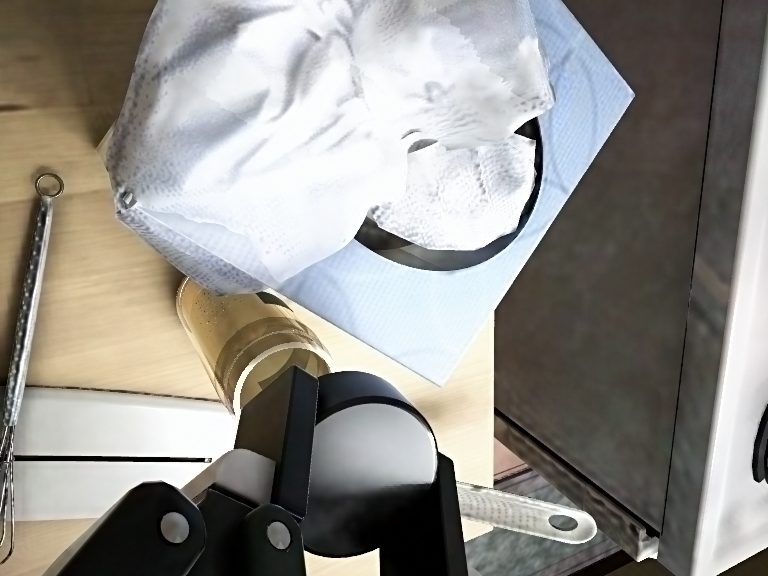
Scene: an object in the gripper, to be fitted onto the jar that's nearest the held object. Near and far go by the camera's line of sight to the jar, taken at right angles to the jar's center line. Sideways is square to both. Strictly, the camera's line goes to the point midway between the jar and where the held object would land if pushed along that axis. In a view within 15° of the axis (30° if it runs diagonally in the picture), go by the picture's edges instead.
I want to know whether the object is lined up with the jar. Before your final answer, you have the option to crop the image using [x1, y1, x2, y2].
[130, 200, 490, 560]
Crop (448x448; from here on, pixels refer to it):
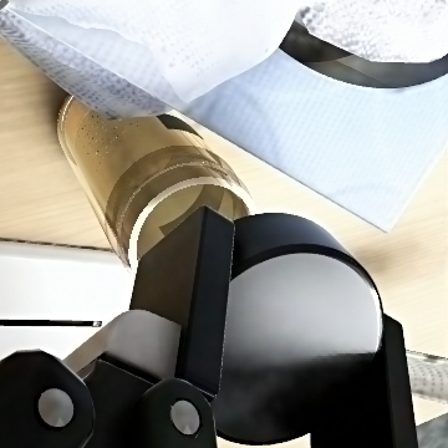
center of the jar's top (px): (197, 241)
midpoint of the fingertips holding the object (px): (276, 285)

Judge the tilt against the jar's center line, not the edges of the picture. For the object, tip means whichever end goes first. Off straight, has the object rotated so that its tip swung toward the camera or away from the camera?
Away from the camera

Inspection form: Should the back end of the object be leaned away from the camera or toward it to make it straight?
The back end should be leaned 4° away from the camera.

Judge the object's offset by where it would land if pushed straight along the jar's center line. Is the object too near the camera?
Yes

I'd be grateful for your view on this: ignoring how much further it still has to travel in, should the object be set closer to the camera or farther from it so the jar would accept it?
farther
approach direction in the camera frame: [-0.44, -0.29, 0.85]
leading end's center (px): (259, 308)
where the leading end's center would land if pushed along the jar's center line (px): (183, 206)
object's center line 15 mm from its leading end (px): (285, 346)
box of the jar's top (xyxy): [130, 177, 259, 302]
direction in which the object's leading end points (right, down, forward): [-0.39, -0.24, 0.89]
